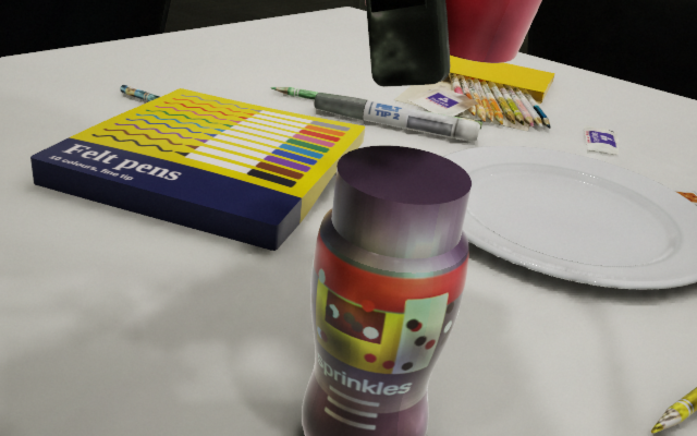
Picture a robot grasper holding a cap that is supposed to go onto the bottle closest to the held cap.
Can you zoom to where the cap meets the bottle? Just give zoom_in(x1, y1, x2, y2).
zoom_in(300, 0, 580, 280)
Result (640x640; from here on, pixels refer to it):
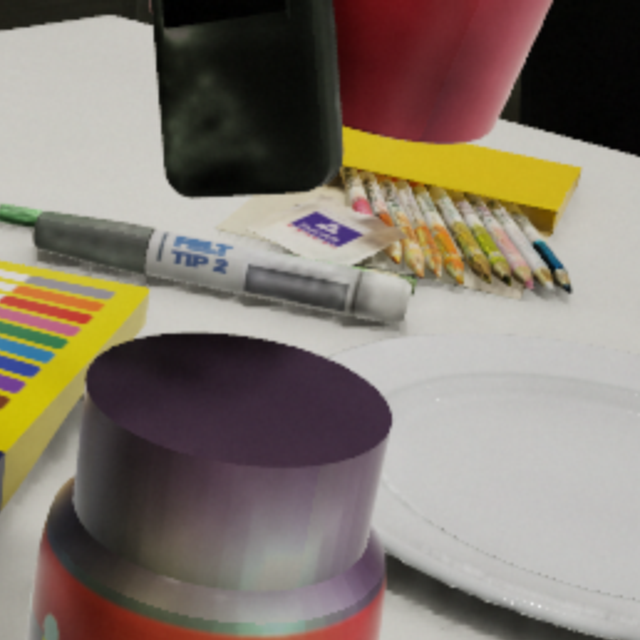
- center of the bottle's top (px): (239, 392)
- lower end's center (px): (321, 58)
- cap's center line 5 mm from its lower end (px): (334, 23)
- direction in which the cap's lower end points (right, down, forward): [-0.29, 0.79, 0.54]
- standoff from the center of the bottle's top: 39.7 mm
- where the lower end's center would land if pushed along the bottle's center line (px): (276, 326)

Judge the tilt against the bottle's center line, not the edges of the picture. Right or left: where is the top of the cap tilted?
right

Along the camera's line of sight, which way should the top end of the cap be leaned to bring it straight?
Away from the camera

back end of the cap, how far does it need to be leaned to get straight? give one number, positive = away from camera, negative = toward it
+4°

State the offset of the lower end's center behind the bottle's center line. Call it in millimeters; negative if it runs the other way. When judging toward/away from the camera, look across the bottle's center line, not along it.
26.6

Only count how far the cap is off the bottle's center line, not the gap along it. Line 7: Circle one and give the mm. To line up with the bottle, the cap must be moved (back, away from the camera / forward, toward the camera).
Forward, toward the camera, 26.6 mm
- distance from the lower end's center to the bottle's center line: 26.8 mm
